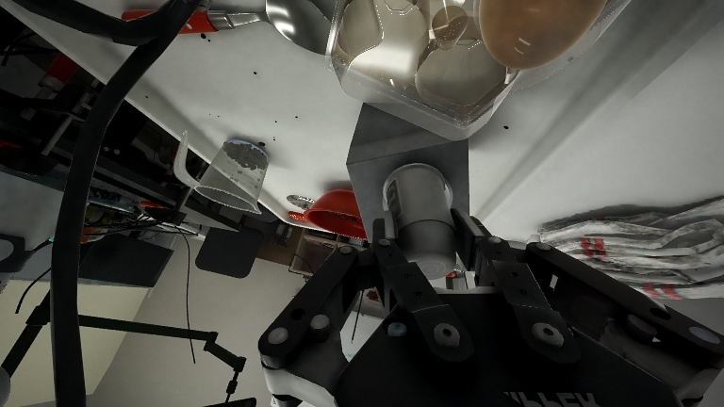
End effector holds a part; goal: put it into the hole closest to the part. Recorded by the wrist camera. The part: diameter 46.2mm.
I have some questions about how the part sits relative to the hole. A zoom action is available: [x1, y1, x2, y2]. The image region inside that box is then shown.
[290, 100, 510, 320]
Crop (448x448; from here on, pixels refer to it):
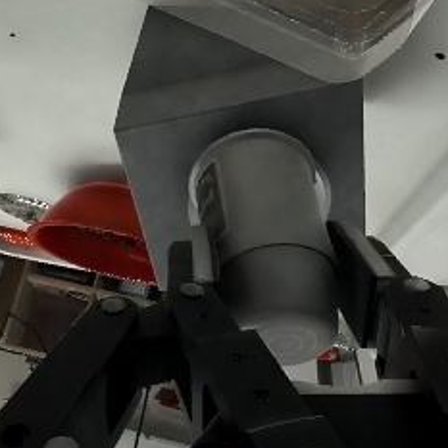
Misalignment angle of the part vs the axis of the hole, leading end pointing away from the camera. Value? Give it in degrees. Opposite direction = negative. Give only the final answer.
-10.4
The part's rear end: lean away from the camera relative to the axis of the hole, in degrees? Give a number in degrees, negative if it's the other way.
10.4
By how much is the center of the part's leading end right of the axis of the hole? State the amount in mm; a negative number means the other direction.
-0.2
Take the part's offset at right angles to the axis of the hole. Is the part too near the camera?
Yes
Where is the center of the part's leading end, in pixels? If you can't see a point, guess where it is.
[250, 179]
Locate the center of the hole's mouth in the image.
[258, 206]
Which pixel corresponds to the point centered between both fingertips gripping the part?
[265, 250]
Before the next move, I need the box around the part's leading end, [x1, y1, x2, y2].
[188, 127, 314, 224]
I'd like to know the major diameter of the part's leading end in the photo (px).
127
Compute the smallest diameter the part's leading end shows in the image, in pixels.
95
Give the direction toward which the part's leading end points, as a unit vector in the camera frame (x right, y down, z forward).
[0.01, -0.67, 0.74]
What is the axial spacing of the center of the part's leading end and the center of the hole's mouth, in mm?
5.1
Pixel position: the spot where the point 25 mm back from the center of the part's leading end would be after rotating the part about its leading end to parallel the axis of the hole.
[260, 215]
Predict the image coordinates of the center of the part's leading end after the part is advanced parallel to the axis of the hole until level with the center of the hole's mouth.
[248, 173]
